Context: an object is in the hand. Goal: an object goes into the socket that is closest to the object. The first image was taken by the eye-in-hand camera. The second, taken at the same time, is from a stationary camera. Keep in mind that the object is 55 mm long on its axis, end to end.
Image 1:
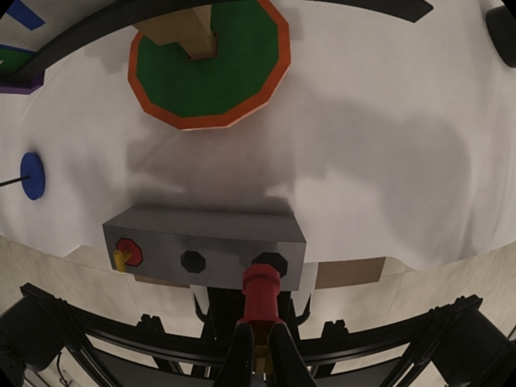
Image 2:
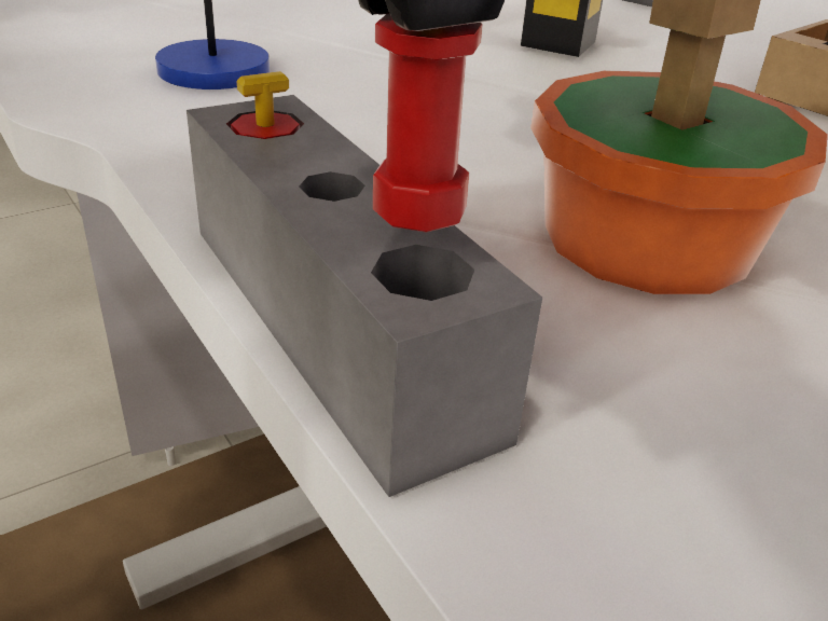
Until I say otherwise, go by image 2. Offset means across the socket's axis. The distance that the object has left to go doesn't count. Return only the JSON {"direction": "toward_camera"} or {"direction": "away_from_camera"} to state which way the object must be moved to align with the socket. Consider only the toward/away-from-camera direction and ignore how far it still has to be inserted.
{"direction": "toward_camera"}
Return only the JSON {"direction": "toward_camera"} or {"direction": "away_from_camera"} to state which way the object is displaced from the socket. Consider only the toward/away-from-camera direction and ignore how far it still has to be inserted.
{"direction": "away_from_camera"}
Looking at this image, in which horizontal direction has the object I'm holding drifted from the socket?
To the left.
